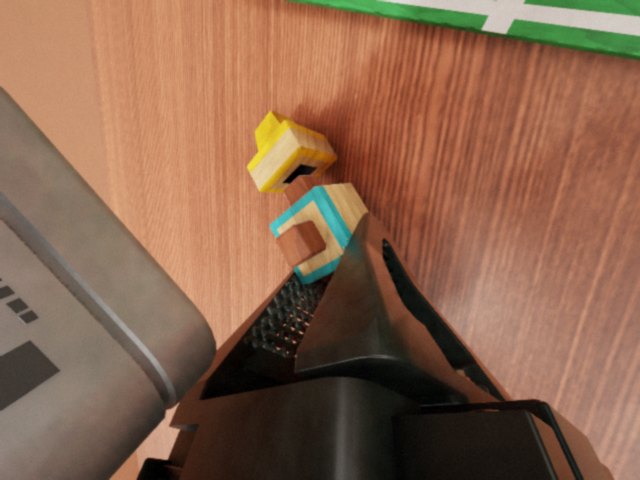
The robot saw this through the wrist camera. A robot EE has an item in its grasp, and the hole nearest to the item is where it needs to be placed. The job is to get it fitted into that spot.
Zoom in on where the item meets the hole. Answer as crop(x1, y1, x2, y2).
crop(220, 110, 370, 260)
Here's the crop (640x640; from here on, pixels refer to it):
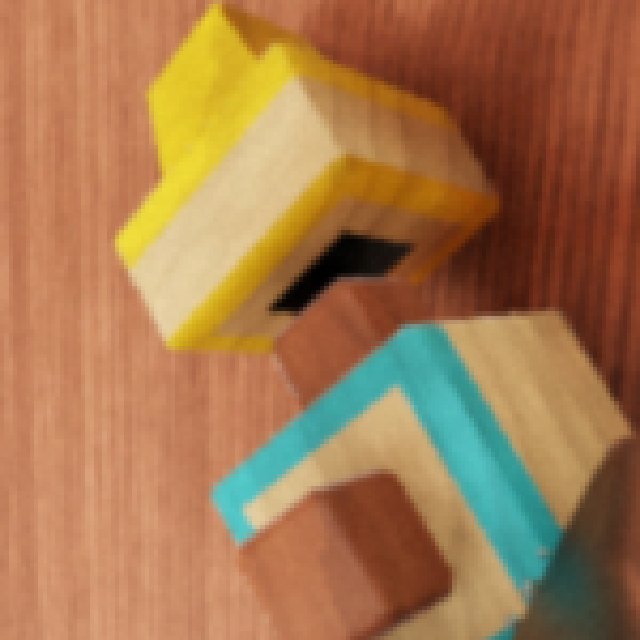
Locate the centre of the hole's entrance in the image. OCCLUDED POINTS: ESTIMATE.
(342, 278)
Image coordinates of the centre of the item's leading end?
(335, 307)
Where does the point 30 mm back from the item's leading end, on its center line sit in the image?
(474, 546)
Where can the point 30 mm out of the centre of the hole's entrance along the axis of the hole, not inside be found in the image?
(465, 499)
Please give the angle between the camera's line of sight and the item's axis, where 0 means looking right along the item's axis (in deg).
72°
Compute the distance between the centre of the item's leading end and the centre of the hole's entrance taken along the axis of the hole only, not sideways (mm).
5.9 mm
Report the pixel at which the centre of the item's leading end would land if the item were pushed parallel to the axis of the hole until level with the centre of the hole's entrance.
(310, 263)
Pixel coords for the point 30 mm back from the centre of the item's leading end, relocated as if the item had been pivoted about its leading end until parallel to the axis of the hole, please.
(466, 546)
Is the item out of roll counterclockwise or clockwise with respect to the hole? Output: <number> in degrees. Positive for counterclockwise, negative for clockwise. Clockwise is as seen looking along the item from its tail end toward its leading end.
2
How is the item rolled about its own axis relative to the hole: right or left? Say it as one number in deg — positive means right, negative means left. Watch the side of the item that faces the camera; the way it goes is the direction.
-2
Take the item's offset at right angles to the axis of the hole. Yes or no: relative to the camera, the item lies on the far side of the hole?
No
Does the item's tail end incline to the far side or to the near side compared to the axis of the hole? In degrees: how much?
Far side, 6°
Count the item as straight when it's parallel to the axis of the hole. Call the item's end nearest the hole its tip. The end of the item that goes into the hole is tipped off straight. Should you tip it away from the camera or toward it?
away
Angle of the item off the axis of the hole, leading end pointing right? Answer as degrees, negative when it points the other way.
-1
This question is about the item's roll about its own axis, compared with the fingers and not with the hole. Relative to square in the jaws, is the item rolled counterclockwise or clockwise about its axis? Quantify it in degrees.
Counterclockwise, 1°
